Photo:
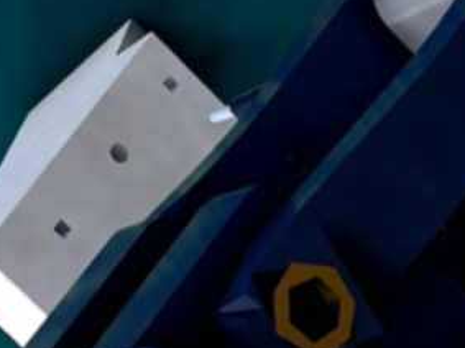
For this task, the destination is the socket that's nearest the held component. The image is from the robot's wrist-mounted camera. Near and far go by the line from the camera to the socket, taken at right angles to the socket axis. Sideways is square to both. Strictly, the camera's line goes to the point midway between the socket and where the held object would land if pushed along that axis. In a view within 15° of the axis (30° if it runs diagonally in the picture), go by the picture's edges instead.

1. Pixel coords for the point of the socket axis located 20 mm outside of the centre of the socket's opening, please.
[166, 125]
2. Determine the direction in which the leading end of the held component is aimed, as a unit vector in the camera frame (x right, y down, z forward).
[-0.43, 0.23, 0.87]
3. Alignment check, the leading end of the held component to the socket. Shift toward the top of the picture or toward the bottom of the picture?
up
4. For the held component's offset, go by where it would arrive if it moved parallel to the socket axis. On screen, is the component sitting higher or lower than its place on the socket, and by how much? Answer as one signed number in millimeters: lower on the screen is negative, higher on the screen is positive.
-3.8 mm
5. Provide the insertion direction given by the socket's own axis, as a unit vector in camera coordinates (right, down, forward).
[-0.54, 0.35, 0.77]
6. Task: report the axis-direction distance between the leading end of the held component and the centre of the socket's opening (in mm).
42.0 mm
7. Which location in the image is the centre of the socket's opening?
[119, 153]
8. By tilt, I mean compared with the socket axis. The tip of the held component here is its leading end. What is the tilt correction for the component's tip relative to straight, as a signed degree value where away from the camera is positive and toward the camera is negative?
-10°
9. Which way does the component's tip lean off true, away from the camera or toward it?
Away
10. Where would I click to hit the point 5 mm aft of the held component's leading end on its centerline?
[226, 112]
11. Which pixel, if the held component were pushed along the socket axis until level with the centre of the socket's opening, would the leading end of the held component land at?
[109, 177]
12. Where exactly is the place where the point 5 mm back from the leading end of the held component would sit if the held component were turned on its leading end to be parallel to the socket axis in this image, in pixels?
[228, 109]
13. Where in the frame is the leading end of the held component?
[214, 117]
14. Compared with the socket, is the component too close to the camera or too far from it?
Too close
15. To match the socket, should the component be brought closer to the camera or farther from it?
Farther
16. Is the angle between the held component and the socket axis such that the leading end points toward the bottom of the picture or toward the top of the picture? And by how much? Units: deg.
up, 3°
